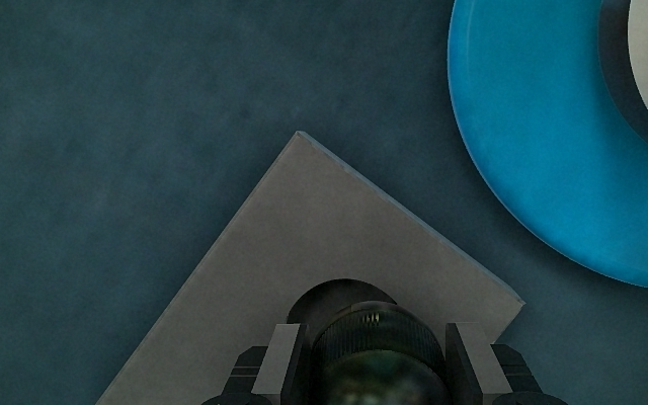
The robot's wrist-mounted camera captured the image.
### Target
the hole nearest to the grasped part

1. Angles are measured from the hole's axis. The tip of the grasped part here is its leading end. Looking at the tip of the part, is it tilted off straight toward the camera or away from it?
Toward
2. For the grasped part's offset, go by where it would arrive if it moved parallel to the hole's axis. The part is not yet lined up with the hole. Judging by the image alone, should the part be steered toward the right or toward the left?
Toward the left
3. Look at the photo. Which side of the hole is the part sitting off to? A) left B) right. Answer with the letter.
B
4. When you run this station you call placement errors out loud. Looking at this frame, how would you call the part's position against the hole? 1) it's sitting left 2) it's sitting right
2
